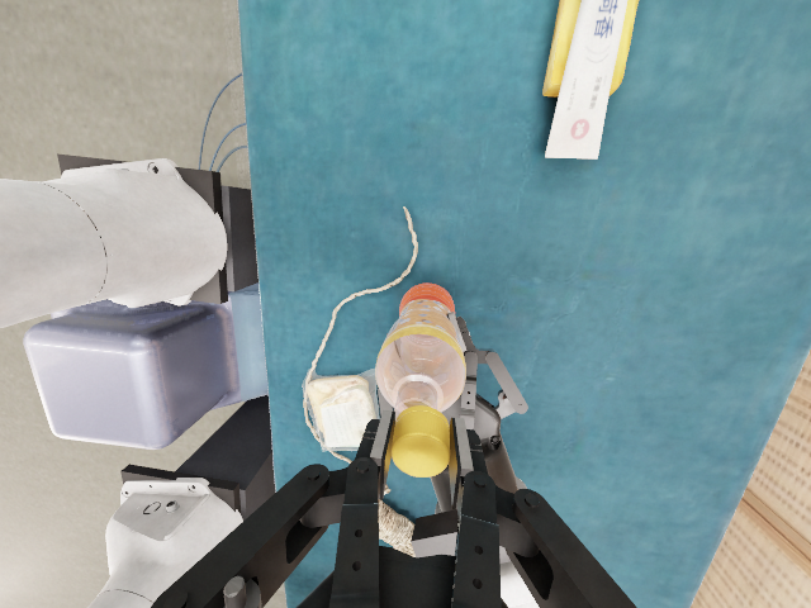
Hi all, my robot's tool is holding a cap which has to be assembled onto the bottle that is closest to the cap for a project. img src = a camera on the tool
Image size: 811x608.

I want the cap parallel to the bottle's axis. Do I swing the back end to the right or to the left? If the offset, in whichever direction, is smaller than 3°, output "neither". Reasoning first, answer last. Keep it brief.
Leading end at (422, 427)
20 mm back along its center line: (420, 457)
If it were straight, that would be at (420, 454)
The difference has a component of 0.2 px to the left
At about 2.01 px/mm, that's 0.2 / 2.01 = 0.1 mm
Its back end leans asin(0.1 / 20) = 0° that way
Answer: neither

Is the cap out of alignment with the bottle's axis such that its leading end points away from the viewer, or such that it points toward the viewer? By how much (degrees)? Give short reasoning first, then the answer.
Leading end at (422, 427)
20 mm back along its center line: (420, 457)
If it were straight, that would be at (420, 454)
The difference has a component of 2.9 px away from the viewer
At about 1.64 px/mm, that's 2.9 / 1.64 = 1.8 mm
Its back end leans asin(1.8 / 20) = 5° that way, so its leading end points toward the viewer
Answer: 5° toward

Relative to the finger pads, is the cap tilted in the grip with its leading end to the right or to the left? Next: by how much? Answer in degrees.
0°

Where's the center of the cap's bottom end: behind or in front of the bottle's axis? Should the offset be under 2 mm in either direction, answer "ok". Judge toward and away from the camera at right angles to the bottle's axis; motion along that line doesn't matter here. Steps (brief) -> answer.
Leading end at (422, 427), bottle at (415, 417)
Gap along the axis ≈ 2.9 mm
Pushed straight on, it lands at (422, 424)
Its miss has a component of 6.0 px away from the viewer
Scale that way ≈ 1.49 px/mm
Offset = 6.0 / 1.49 = 4.0 mm
Answer: behind

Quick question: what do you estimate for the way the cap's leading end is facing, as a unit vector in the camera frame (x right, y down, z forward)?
[0.10, -0.36, 0.93]
